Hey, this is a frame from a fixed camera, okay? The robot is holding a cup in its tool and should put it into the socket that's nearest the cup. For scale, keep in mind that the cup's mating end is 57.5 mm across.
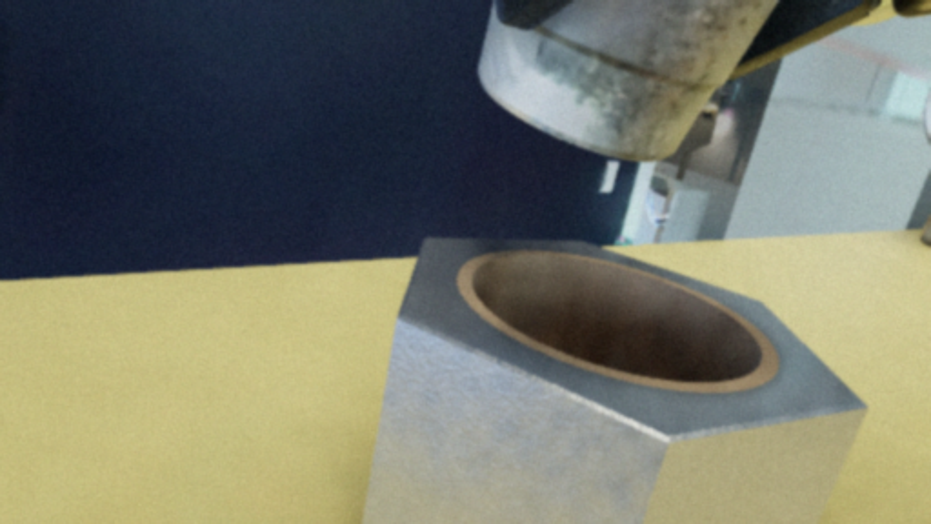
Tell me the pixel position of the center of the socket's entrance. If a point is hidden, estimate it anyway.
(612, 307)

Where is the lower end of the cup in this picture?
(573, 112)

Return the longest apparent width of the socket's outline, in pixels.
300 px

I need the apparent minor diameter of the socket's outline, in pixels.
99 px

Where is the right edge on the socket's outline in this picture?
(761, 345)

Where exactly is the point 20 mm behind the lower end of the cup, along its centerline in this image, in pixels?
(610, 27)

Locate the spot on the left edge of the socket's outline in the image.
(472, 271)

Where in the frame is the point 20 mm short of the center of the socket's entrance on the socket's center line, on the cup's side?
(637, 217)

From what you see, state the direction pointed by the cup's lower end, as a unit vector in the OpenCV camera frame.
[-0.32, 0.81, 0.50]

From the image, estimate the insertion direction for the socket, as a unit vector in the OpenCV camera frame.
[-0.18, 0.93, 0.32]

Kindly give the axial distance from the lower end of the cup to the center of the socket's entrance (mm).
36 mm

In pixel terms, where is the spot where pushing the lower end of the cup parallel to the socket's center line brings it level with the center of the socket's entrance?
(539, 256)

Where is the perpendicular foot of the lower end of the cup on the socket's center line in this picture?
(658, 140)

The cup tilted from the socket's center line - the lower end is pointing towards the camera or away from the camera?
Away

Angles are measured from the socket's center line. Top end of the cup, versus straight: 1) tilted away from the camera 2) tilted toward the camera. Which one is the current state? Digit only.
2

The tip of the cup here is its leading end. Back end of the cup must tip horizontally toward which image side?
Left

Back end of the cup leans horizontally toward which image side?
Right

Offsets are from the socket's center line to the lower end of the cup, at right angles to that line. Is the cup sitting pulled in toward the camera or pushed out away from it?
Pushed out away from the camera, 23 mm.

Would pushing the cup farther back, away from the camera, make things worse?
Yes
